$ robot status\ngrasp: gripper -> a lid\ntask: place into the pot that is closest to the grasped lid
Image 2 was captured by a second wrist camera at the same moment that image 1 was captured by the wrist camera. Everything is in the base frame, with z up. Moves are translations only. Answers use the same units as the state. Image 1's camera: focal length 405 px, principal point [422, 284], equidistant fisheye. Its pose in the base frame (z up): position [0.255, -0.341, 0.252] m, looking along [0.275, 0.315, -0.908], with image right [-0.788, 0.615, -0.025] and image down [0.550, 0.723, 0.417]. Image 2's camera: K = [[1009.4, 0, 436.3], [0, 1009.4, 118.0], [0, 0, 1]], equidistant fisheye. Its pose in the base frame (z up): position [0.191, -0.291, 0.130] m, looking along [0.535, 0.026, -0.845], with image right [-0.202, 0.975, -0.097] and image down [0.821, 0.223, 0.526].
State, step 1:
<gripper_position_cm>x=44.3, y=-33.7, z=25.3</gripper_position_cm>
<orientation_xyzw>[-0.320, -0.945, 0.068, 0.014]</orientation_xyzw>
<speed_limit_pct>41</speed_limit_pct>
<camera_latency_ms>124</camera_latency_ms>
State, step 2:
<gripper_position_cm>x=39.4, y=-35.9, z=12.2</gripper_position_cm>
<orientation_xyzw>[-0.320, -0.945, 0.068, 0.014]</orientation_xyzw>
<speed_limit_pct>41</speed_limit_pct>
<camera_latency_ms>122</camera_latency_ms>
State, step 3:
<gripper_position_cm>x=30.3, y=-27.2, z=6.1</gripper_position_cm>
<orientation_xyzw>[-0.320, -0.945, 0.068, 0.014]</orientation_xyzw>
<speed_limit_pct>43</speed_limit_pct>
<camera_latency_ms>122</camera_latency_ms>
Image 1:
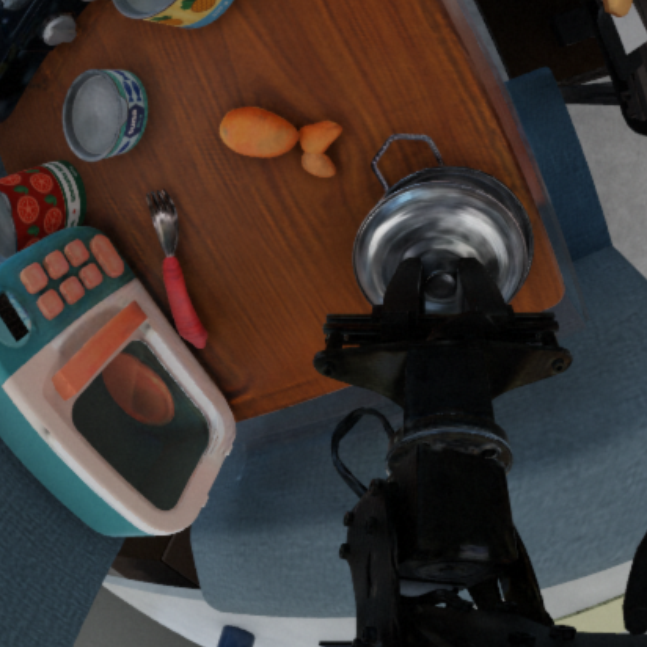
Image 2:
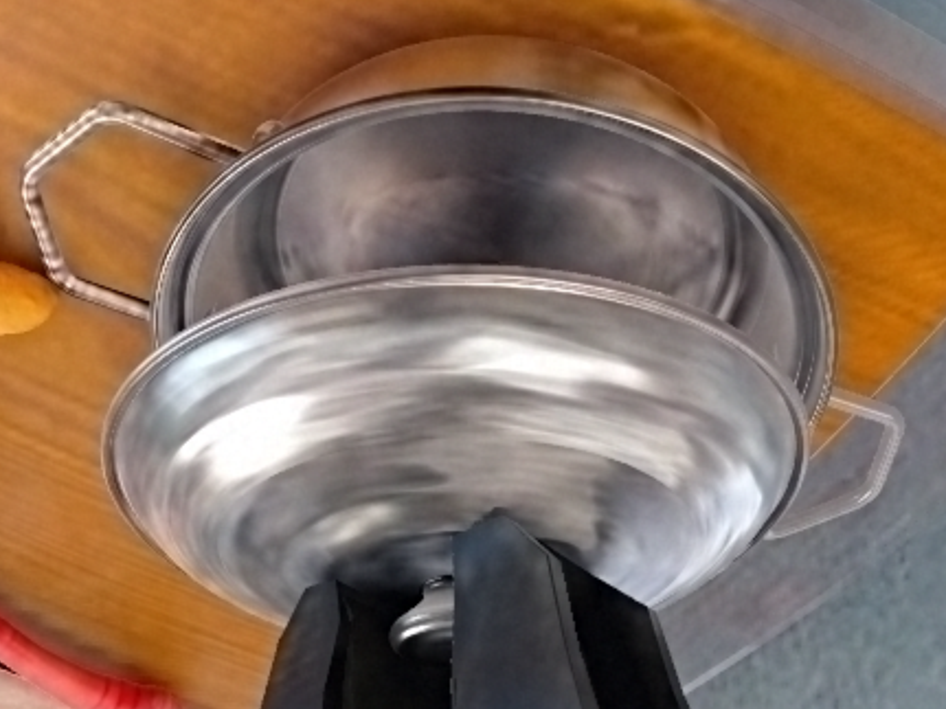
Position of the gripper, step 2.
x=39.4, y=-35.9, z=12.2
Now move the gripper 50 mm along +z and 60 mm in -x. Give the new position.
x=24.3, y=-27.2, z=11.1
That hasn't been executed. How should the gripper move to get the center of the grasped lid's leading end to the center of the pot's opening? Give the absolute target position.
x=29.8, y=-27.0, z=4.6
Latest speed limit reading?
43%
